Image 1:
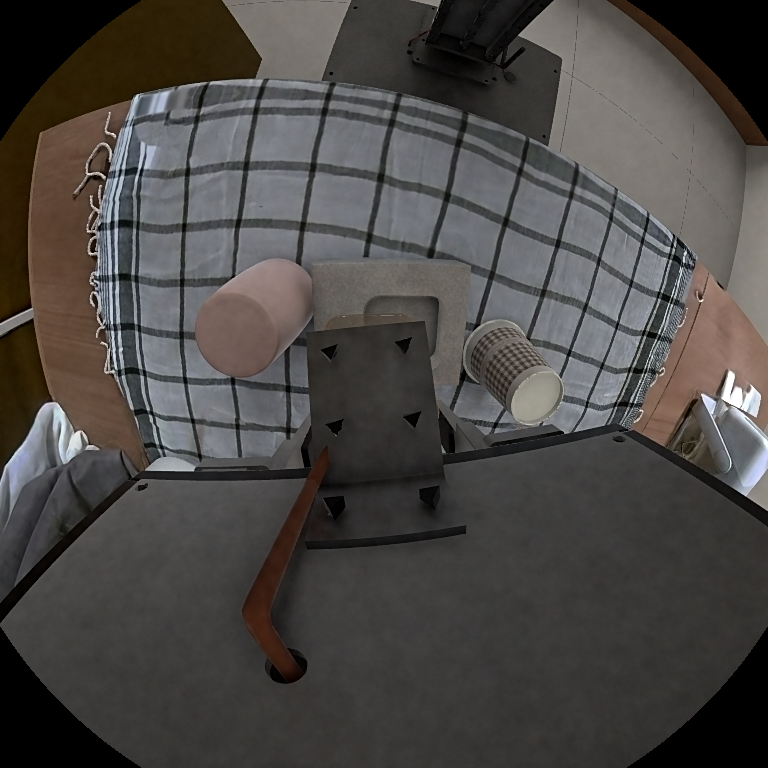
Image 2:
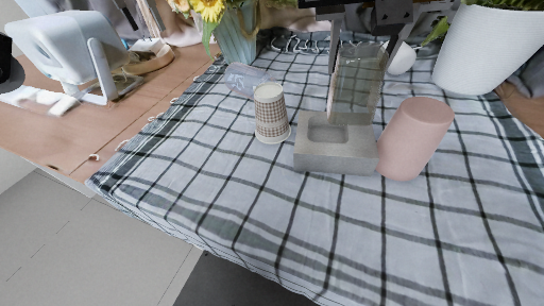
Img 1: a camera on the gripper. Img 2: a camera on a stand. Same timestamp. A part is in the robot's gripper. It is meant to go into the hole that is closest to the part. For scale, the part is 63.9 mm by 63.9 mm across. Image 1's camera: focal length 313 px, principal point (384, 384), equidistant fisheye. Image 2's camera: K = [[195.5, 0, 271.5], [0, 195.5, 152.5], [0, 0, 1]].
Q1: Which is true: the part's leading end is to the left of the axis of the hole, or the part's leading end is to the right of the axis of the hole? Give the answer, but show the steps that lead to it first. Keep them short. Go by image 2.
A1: Leading end at (348, 113), hole at (327, 128)
Gap along the axis ≈ 29.1 mm
Pushed straight in, it lands at (344, 127)
Its miss has a component of 16.5 px right
Scale that way ≈ 0.63 px/mm
Offset = 16.5 / 0.63 = 26.2 mm
So: right
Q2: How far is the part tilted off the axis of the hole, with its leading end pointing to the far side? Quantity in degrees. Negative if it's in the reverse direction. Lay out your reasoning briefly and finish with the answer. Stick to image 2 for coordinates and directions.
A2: If it were straight, the part would be seen about 53° from end-on
It's seen about 58° from end-on
Its rear end leans 58 - 53 = 5° to the far side, so its leading end points to the near side
So: -5
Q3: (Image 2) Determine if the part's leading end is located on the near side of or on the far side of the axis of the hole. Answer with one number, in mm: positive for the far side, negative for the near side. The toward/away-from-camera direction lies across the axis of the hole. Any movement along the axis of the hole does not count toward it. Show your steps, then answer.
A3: Image 2: leading end at (348, 113), hole at (327, 128)
Image 1: leading end at (370, 355), hole at (404, 335)
Let g be the gap along the axis, d the offset away from image 2's camera, and s the offset to the right in image 2
s ≈ 26.5 mm
In image 2 it looks 27.0 mm out along the axis: 0.74 g + 0.67 d - 0.03 s = 27.0
In image 1 it looks -27.6 mm across the axis (right is positive): -0.51 d - 0.86 s = -27.6
Solving: g = 29.0 mm, d = 9.4 mm
So: 9.4
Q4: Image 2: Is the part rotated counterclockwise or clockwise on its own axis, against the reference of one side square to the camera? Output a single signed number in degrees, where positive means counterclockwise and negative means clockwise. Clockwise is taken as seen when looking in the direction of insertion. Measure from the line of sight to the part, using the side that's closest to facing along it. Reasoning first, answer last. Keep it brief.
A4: Across its leading end, its midline runs from (327, 113) to (370, 113)
Square to the camera, that would run from (327, 111) to (370, 116)
So it's rolled about 12° counterclockwise
So: 12
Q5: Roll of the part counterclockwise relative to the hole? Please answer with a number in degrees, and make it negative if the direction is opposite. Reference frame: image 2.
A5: 1
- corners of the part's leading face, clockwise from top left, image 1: (322, 315), (416, 312), (412, 389), (330, 393)
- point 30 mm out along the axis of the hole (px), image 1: (409, 348)
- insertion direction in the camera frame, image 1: [-0.06, -0.46, 0.88]
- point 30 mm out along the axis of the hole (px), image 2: (329, 114)
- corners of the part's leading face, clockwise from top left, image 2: (326, 103), (366, 102), (374, 126), (327, 125)
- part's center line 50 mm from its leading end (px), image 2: (354, 82)
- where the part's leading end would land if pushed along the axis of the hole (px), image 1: (369, 341)
